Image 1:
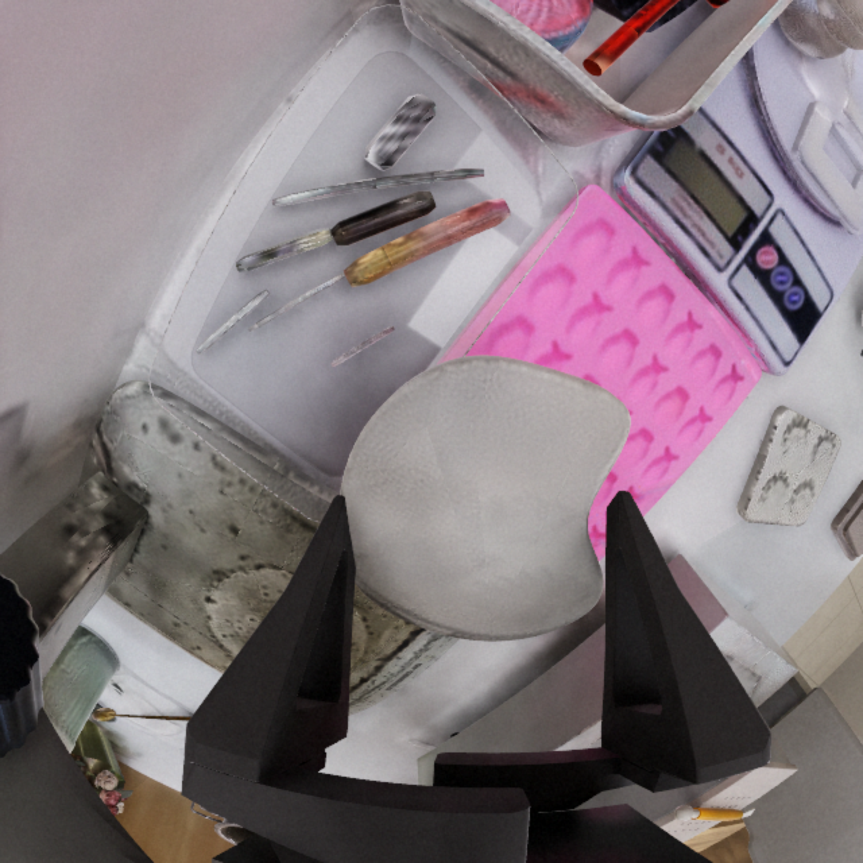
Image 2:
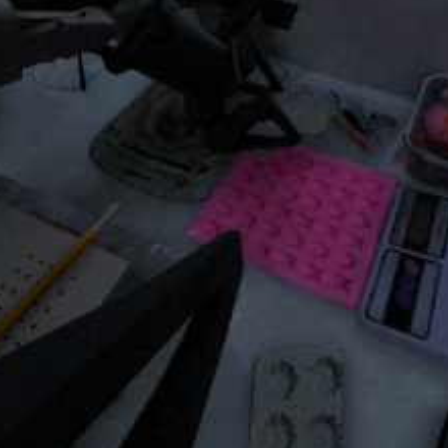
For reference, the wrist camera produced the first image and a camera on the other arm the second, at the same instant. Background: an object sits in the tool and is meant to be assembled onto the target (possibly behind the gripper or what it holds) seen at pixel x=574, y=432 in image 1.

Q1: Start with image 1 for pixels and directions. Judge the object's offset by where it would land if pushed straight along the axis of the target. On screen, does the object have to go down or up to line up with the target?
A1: Down
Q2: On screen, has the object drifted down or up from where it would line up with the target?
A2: Up
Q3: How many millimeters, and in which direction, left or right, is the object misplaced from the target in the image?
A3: 55 mm, left
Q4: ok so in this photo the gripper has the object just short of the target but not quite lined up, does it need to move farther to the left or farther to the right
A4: farther to the right
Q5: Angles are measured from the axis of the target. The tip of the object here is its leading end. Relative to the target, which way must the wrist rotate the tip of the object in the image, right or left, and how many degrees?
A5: Left, 9 degrees
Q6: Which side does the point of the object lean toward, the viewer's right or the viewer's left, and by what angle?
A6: The viewer's right, 9°
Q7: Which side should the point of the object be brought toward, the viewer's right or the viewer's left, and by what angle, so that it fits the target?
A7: The viewer's left, 9°
